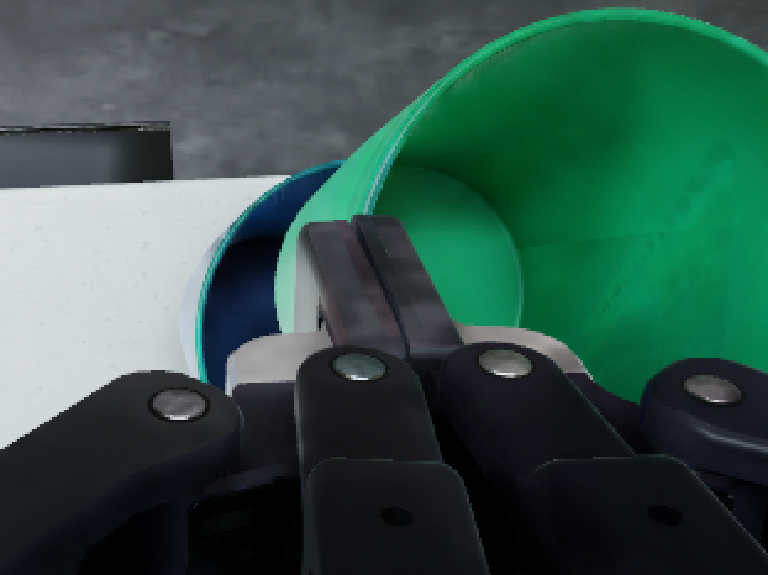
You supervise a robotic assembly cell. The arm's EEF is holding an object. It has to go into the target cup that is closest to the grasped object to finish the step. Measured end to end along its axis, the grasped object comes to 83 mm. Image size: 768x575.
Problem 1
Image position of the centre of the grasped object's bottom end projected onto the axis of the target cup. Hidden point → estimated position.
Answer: (426, 344)
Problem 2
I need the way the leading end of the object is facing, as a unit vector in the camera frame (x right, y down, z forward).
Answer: [-0.14, 0.04, 0.99]
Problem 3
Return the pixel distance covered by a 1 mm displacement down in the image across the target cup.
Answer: 4.6
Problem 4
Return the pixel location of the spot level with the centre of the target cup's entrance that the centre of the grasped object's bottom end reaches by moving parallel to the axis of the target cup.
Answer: (348, 287)
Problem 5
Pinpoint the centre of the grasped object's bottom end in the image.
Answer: (401, 290)
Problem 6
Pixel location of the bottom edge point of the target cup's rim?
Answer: (356, 510)
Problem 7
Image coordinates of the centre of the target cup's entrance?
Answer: (371, 336)
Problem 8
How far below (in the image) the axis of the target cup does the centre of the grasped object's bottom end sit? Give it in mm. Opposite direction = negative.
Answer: -10.1
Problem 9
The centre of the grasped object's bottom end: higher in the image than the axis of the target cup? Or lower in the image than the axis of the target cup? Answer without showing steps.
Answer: Higher
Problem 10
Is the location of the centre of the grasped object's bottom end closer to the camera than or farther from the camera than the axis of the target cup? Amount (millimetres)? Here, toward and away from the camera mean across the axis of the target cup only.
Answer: 6.2 mm closer
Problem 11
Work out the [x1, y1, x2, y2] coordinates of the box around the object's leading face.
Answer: [273, 159, 524, 422]
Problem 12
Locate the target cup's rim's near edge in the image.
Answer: (202, 320)
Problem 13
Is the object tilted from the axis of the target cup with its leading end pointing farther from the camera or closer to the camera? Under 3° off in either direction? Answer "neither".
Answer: neither
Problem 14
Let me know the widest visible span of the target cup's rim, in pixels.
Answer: 347
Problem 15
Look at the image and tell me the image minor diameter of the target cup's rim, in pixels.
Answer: 328
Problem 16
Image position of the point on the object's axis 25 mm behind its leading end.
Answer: (453, 293)
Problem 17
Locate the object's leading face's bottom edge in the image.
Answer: (389, 422)
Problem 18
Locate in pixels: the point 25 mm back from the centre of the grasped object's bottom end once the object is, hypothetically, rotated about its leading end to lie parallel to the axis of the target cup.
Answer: (454, 292)
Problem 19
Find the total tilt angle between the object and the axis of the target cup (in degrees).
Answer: 0
